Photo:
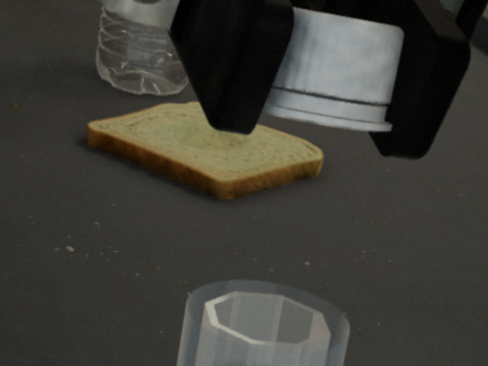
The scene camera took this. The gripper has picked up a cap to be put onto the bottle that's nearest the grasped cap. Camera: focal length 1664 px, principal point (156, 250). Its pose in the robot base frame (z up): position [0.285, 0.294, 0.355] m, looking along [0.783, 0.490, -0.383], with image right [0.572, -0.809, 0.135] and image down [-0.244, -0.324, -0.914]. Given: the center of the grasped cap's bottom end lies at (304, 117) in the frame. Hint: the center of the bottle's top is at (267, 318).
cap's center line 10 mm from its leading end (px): (316, 54)
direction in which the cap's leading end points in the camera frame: [-0.18, 0.97, 0.16]
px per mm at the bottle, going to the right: 6.0
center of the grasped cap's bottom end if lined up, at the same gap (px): (303, 116)
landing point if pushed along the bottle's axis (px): (268, 318)
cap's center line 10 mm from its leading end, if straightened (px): (315, 56)

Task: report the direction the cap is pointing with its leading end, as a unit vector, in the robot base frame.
[-0.22, -0.09, -0.97]

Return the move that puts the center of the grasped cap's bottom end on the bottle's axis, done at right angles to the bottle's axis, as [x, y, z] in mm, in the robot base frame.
[0.1, 0.2, 0.0]

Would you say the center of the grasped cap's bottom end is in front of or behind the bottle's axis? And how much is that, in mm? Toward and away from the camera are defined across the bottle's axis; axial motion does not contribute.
0.1 mm in front

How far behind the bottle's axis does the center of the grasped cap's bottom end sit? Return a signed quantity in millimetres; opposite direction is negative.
-0.1

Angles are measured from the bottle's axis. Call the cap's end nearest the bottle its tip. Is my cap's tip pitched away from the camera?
No.

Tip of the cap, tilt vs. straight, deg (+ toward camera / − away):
14°

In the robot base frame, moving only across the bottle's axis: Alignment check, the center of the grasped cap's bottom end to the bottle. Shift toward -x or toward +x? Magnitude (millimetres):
0.1 mm +x

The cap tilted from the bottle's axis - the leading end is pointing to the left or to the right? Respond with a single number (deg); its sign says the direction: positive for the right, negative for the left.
-1

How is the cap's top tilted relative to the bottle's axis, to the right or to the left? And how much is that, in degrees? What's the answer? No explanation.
1 degree right

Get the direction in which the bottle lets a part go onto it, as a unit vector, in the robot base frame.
[0.00, 0.00, -1.00]

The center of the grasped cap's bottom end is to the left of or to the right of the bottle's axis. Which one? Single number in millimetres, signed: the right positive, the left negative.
0.2
